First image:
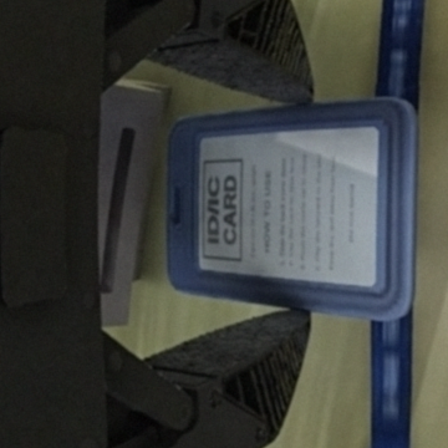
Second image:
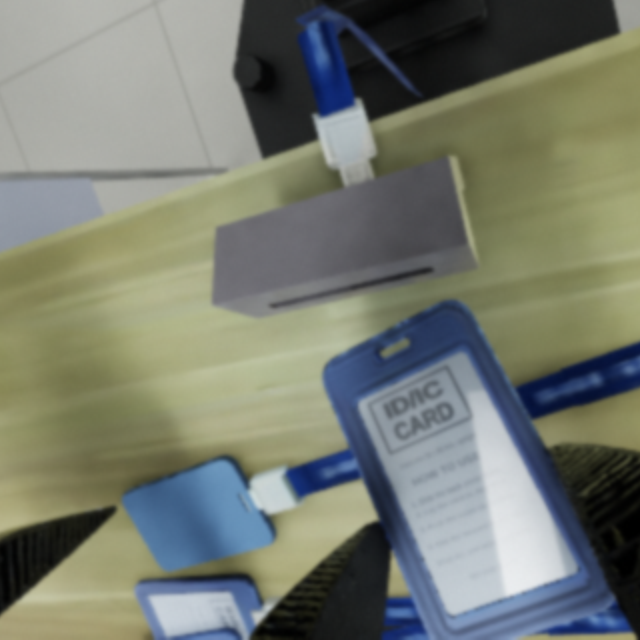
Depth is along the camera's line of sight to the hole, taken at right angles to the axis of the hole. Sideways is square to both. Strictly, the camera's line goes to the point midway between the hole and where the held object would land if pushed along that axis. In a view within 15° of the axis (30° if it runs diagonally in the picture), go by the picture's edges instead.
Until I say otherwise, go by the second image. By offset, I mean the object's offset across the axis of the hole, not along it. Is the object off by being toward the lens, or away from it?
Away from the lens, 13.2 mm.
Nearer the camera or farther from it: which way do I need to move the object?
Nearer the camera.
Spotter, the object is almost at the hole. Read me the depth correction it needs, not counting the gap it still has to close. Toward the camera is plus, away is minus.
+13.2 mm
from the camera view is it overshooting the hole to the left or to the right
to the right
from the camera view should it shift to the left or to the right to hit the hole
to the left
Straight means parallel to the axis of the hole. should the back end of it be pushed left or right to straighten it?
left
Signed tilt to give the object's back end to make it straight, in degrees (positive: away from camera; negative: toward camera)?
-7°
